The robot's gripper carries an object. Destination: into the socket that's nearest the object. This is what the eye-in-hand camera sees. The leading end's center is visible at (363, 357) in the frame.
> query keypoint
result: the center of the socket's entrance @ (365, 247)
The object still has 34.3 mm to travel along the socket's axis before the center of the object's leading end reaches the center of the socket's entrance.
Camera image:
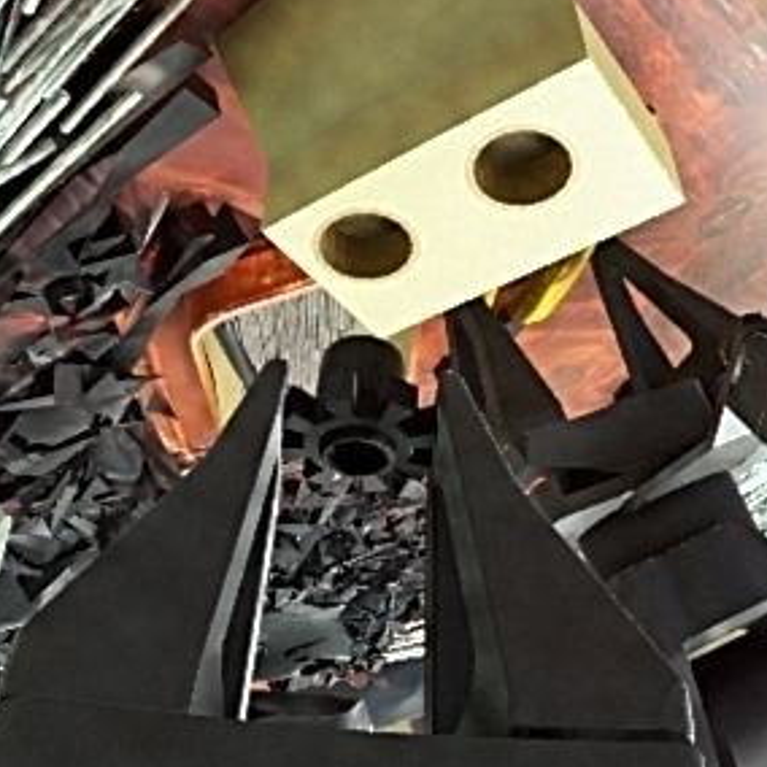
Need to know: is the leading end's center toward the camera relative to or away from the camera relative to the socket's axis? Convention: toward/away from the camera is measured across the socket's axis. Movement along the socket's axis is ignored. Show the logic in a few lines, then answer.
Leading end at (363, 357), socket at (365, 247)
Gap along the axis ≈ 34.3 mm
Pushed straight in, it lands at (367, 214)
Its miss has a component of 32.4 px toward the camera
Scale that way ≈ 3.8 px/mm
Offset = 32.4 / 3.8 = 8.5 mm
So: Toward
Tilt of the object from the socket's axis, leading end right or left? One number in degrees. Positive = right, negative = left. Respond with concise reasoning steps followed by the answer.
Leading end at (363, 357)
20 mm back along its center line: (356, 459)
If it were straight, that would be at (359, 459)
The difference has a component of 3.0 px left
At about 6.54 px/mm, that's 3.0 / 6.54 = 0.5 mm
Its rear end leans asin(0.5 / 20) = 1° that way, so its leading end points right
So: 1
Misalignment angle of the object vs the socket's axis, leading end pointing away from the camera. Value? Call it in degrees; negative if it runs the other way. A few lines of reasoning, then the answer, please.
Leading end at (363, 357)
20 mm back along its center line: (356, 459)
If it were straight, that would be at (359, 459)
The difference has a component of 0.2 px toward the camera
At about 3.62 px/mm, that's 0.2 / 3.62 = 0.1 mm
Its rear end leans asin(0.1 / 20) = 0° that way
So: 0
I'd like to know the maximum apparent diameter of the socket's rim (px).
94 px
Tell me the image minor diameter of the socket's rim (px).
66 px
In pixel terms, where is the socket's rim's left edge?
(318, 245)
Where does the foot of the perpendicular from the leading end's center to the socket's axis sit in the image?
(361, 389)
